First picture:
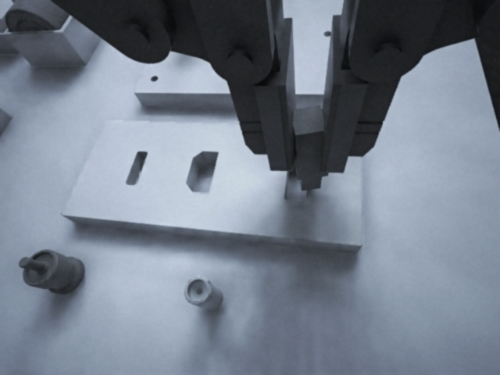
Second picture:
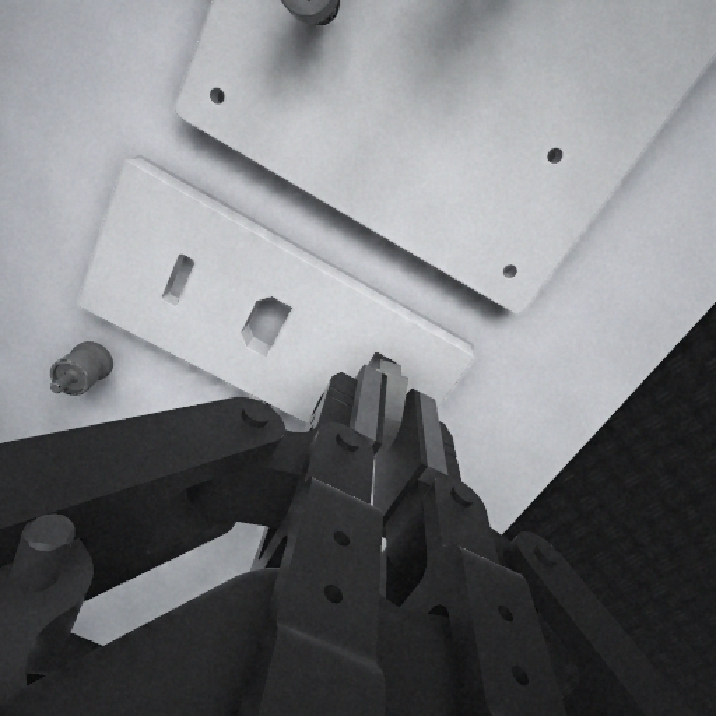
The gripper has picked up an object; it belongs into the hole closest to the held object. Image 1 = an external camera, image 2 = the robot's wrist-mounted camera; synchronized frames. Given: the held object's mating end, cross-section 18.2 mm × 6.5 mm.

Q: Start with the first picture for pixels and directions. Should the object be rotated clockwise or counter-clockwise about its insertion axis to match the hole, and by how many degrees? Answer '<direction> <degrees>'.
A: clockwise 14

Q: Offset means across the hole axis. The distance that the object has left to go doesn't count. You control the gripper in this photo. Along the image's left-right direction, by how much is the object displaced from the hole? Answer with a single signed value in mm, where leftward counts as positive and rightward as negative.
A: -3.3 mm

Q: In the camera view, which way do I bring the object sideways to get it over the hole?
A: To the left

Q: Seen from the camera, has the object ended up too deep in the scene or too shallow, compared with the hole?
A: Too deep

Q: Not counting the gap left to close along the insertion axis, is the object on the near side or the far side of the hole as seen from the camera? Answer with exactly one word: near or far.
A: far

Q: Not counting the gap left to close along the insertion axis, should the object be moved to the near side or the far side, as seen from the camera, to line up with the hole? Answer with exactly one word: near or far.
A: near
